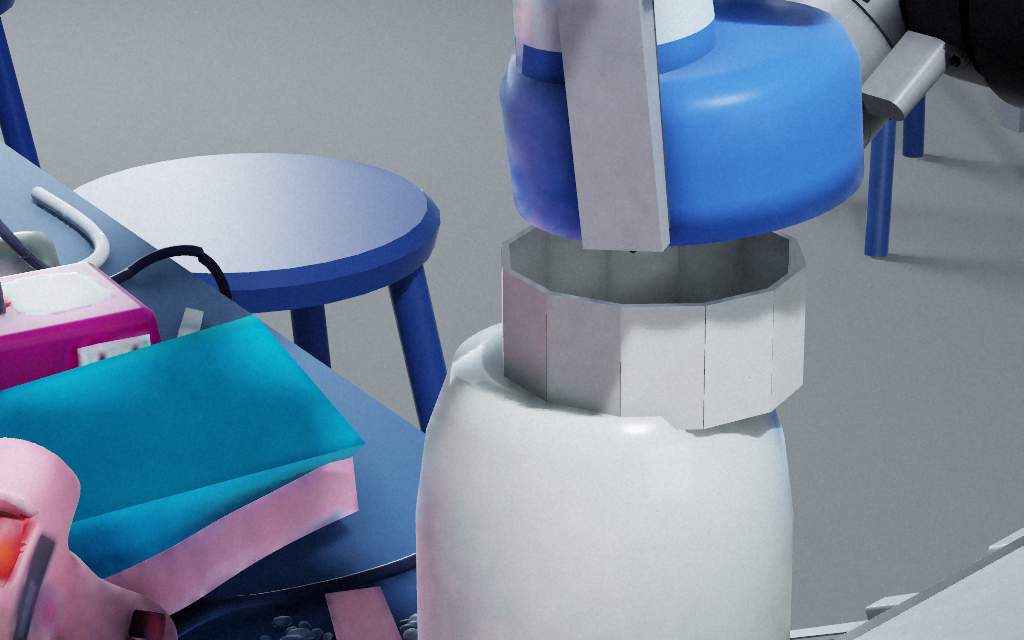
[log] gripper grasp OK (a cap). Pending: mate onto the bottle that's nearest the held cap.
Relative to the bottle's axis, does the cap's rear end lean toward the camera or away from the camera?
toward

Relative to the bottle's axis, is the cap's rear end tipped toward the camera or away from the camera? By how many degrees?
toward, 2°

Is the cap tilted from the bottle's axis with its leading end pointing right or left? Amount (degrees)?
right, 5°

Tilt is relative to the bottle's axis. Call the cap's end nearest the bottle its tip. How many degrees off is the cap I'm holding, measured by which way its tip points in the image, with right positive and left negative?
5°

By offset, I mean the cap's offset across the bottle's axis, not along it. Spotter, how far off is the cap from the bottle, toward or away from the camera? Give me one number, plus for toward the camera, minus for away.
+5 mm

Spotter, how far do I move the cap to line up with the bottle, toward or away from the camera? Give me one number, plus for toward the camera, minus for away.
-5 mm
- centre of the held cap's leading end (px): (688, 183)
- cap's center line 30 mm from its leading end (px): (673, 14)
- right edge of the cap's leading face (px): (864, 169)
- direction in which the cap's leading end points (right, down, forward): [0.11, 0.92, 0.37]
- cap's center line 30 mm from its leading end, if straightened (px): (690, 12)
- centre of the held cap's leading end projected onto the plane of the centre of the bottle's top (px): (687, 263)
